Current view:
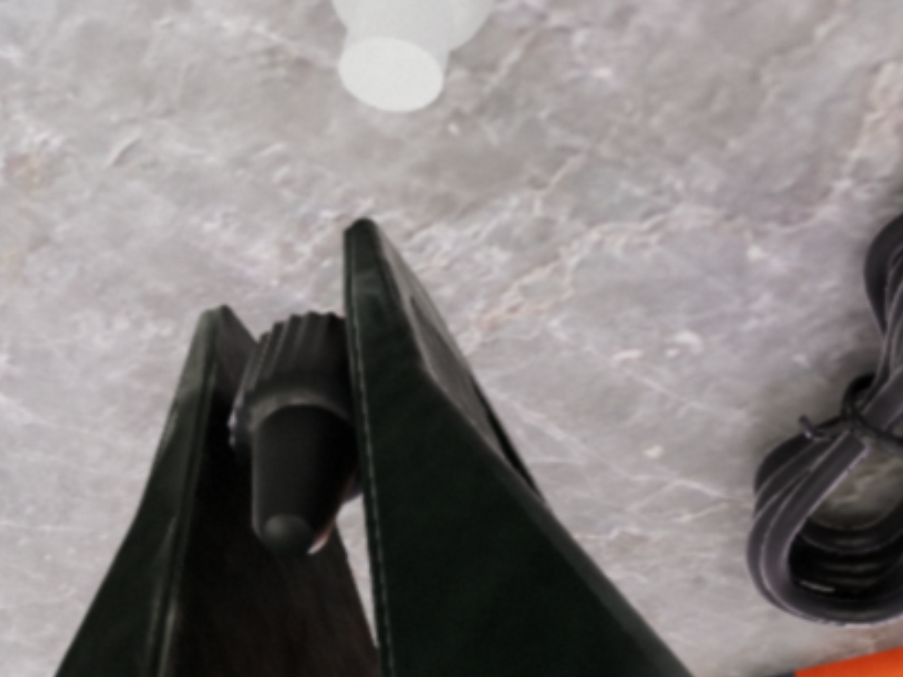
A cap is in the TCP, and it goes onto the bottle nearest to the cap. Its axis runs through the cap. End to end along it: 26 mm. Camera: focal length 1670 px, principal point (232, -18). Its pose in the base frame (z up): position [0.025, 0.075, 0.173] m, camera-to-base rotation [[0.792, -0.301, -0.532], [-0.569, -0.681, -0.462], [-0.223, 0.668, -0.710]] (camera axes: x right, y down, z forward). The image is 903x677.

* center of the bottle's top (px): (390, 75)
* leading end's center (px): (322, 378)
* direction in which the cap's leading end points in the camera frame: [0.17, -0.30, 0.94]
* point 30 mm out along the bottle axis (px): (343, 291)
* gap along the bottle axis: 3.50 cm
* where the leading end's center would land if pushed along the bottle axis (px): (379, 122)

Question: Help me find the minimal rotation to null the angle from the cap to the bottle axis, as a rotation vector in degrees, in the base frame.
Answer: [19, -16, 0]

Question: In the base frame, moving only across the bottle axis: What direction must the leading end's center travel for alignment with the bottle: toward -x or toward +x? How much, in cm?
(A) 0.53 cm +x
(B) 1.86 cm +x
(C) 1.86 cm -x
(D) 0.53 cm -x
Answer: A

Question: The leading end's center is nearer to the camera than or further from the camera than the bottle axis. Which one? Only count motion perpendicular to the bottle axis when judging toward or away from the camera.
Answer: further

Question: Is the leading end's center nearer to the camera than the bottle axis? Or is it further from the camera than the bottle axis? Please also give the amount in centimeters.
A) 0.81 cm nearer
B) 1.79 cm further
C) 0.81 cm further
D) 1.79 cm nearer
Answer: C

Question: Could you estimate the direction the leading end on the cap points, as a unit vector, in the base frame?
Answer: [-0.28, -0.32, -0.91]

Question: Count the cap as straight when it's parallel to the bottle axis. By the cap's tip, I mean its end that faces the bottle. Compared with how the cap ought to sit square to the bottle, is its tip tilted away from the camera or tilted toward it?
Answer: Away from the camera

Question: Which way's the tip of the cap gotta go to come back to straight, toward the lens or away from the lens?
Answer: Toward

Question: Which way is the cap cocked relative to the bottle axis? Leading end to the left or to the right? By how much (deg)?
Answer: 0.1° left

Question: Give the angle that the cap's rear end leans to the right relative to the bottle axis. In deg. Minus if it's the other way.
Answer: 0.1
